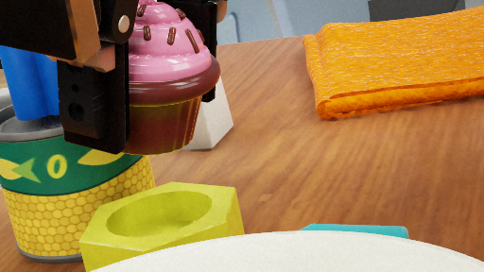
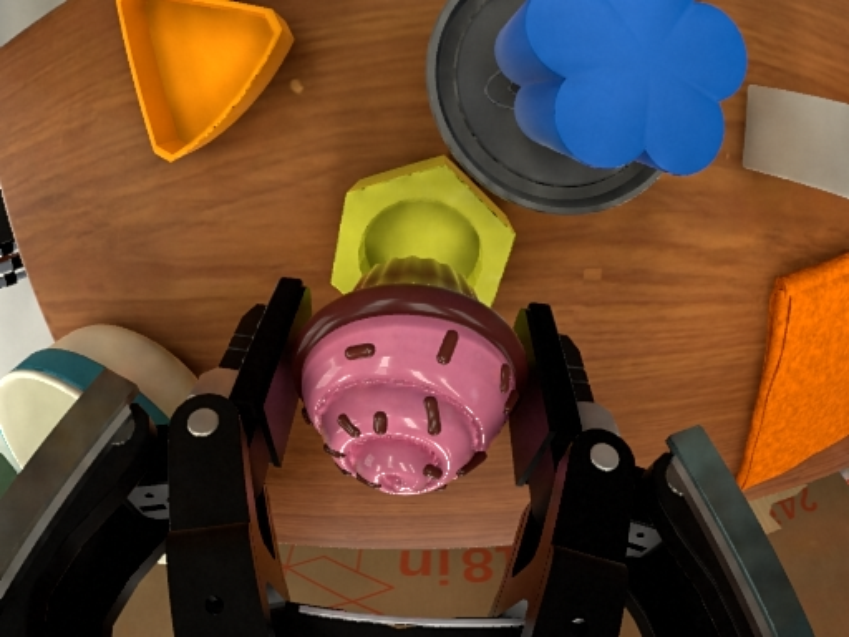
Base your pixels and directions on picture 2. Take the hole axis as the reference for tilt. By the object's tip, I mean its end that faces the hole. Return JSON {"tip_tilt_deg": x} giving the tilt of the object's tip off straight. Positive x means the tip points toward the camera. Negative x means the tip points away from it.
{"tip_tilt_deg": 13}

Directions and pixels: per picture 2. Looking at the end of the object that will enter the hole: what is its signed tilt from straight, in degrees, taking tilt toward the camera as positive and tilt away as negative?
13°

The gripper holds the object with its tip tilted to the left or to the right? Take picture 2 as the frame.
The tip is tilted to the left.

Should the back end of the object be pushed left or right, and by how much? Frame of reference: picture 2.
Left, 2°

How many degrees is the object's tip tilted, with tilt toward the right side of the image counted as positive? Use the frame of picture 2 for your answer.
-2°

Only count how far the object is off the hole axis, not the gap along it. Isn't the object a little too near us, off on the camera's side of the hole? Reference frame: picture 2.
No

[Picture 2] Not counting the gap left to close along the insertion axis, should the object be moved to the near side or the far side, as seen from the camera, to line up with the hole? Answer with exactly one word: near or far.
near
